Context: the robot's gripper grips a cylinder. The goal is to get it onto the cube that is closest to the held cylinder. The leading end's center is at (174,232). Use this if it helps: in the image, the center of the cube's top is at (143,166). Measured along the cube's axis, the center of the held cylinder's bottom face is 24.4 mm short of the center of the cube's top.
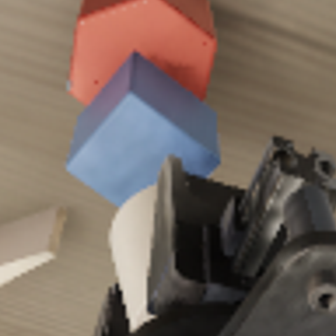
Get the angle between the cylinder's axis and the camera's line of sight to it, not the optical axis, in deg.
41.9 deg
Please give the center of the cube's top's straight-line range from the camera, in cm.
19.3 cm
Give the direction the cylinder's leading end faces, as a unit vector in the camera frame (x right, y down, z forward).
[-0.19, -0.48, 0.86]
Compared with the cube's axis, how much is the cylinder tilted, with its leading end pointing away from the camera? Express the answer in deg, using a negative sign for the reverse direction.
-5.0
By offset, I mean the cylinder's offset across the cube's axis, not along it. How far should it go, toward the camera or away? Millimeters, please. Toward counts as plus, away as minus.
+3 mm
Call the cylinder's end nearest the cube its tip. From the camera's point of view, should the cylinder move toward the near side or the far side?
Toward the near side.
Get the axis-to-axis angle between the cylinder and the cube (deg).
13.9 deg
